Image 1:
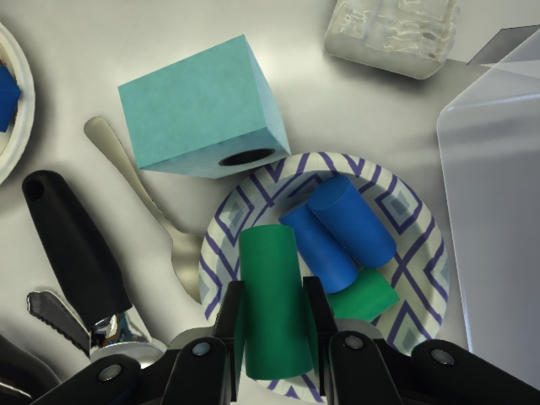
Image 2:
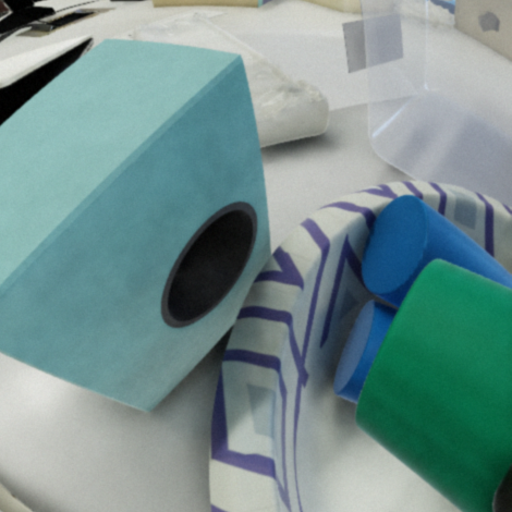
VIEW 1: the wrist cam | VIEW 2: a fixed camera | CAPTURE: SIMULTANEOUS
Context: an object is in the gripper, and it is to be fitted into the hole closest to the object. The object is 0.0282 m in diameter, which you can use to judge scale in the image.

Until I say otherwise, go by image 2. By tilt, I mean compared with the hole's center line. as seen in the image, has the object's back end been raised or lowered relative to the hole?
it's been raised.
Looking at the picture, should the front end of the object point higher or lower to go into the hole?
higher
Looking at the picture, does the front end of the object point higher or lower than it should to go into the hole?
lower
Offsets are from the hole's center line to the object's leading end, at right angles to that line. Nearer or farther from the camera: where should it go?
farther
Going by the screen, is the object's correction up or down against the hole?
The correction is down on the screen.
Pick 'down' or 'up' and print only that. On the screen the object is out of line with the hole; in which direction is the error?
up
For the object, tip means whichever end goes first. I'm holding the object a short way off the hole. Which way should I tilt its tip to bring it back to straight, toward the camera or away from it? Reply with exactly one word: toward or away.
toward
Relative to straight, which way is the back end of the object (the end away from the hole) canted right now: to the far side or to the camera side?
Camera side
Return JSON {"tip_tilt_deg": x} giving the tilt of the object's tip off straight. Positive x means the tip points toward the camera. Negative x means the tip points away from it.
{"tip_tilt_deg": -22}
